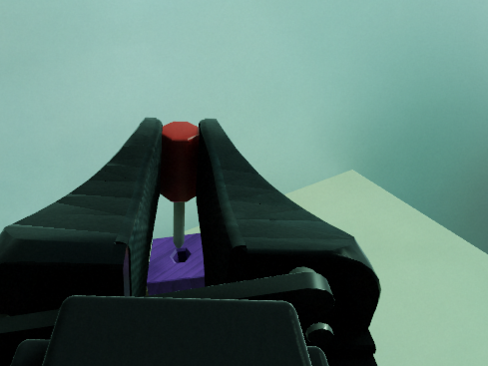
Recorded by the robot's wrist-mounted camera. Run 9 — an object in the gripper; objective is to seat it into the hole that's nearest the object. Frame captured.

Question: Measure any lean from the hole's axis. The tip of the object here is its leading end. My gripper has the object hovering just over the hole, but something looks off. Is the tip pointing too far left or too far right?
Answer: Too far left.
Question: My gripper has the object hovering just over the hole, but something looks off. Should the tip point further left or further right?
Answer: Further right.
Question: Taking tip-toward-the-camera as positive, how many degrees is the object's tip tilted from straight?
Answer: -5.7 degrees
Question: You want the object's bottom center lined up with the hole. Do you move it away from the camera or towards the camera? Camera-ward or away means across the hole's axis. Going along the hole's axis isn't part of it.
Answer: Away
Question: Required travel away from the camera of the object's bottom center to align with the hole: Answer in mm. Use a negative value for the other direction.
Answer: 2.5
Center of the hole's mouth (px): (180, 255)
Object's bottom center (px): (178, 246)
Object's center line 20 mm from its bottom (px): (179, 201)
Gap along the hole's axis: 6.1 mm
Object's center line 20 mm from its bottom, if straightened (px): (168, 199)
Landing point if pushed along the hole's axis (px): (181, 260)
